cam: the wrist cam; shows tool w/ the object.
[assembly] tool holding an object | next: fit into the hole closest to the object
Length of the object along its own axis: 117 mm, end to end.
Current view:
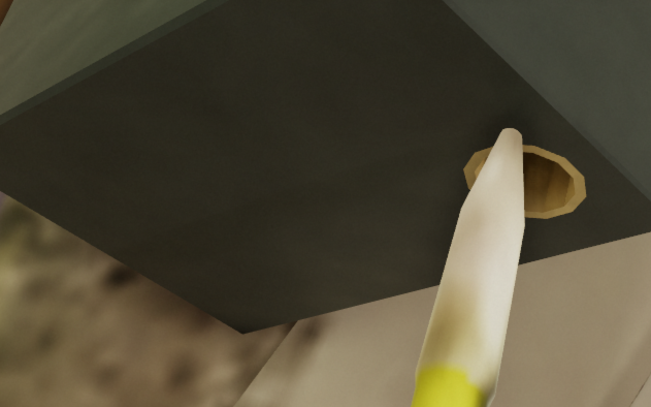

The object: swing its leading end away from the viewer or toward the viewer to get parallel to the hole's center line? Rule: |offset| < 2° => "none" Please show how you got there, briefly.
Leading end at (511, 134)
20 mm back along its center line: (464, 343)
If it were straight, that would be at (462, 342)
The difference has a component of 0.5 px away from the viewer
At about 5.53 px/mm, that's 0.5 / 5.53 = 0.1 mm
Its rear end leans asin(0.1 / 20) = 0° that way
Answer: none

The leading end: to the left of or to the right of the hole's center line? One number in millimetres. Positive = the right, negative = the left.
-2.1

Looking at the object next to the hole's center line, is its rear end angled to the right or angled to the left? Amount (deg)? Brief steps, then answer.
Leading end at (511, 134)
20 mm back along its center line: (464, 343)
If it were straight, that would be at (462, 342)
The difference has a component of 1.5 px to the right
At about 12.94 px/mm, that's 1.5 / 12.94 = 0.1 mm
Its rear end leans asin(0.1 / 20) = 0° that way
Answer: 0°

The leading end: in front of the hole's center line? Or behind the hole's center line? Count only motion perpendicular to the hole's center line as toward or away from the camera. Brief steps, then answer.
Leading end at (511, 134), hole at (524, 182)
Gap along the axis ≈ 0.8 mm
Pushed straight in, it lands at (513, 127)
Its miss has a component of 51.2 px toward the viewer
Scale that way ≈ 6.52 px/mm
Offset = 51.2 / 6.52 = 7.9 mm
Answer: in front

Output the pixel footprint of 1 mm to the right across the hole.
11.0

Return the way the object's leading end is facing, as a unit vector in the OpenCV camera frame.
[0.18, -0.88, 0.44]
